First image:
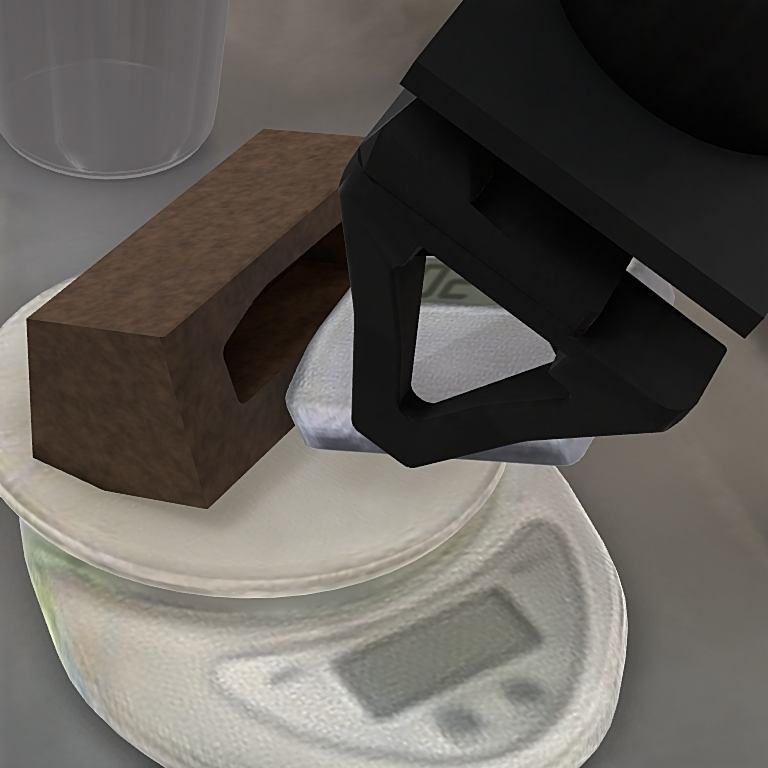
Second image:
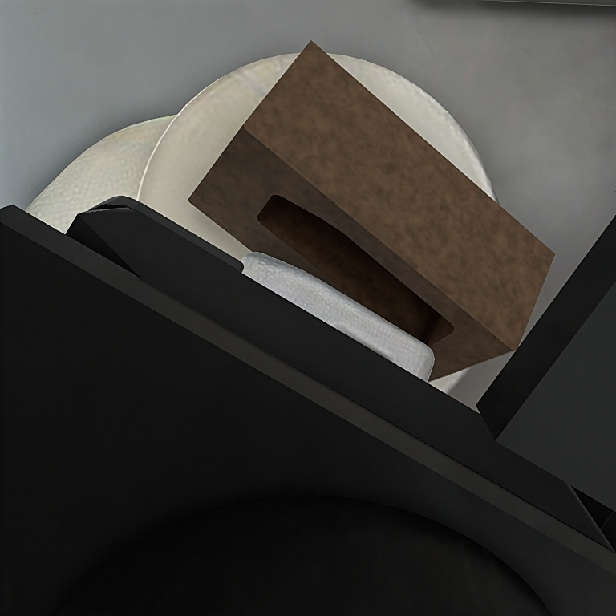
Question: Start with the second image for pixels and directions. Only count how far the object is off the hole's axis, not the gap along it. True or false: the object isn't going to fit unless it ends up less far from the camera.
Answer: True
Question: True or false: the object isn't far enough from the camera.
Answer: False
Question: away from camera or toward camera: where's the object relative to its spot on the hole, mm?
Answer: away from camera, 10 mm
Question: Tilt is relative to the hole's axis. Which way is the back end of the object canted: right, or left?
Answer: It's canted right.
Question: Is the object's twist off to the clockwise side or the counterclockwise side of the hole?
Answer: counterclockwise
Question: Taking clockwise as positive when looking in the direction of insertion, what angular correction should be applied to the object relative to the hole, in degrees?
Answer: 6.6°
